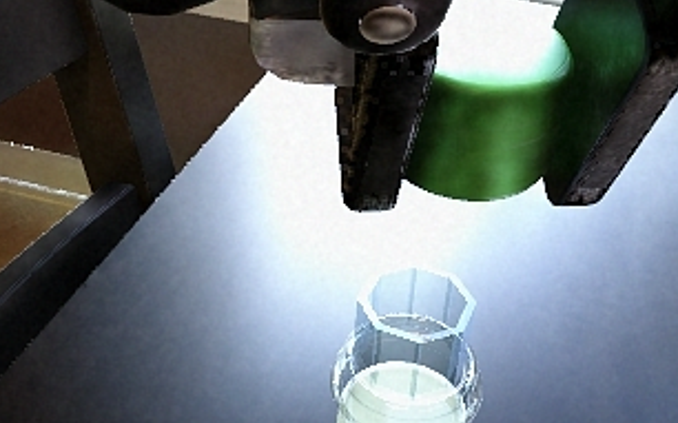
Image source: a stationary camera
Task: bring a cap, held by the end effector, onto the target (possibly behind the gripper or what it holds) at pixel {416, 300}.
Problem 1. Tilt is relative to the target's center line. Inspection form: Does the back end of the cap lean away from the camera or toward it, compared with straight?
The back end leans 5° toward the camera.
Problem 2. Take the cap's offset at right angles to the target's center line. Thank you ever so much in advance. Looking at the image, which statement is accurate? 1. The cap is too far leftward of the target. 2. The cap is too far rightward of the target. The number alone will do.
2
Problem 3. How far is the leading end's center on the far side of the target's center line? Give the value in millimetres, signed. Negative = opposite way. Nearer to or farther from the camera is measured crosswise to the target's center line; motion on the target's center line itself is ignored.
-3.8
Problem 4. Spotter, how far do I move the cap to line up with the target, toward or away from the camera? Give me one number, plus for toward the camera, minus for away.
-3.8 mm
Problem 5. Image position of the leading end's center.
(463, 147)
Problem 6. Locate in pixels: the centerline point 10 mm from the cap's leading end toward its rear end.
(473, 89)
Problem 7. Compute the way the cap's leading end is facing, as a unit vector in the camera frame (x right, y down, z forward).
[-0.09, 0.77, 0.63]
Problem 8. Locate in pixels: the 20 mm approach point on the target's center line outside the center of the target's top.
(428, 205)
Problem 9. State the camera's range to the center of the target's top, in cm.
14.7 cm
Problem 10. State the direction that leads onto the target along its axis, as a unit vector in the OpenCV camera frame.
[-0.08, 0.83, 0.55]
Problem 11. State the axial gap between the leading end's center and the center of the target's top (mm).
33.9
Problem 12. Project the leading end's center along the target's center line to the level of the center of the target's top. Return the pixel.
(437, 318)
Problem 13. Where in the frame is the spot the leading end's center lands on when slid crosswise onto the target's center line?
(438, 130)
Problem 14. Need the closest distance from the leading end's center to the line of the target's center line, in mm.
5.4
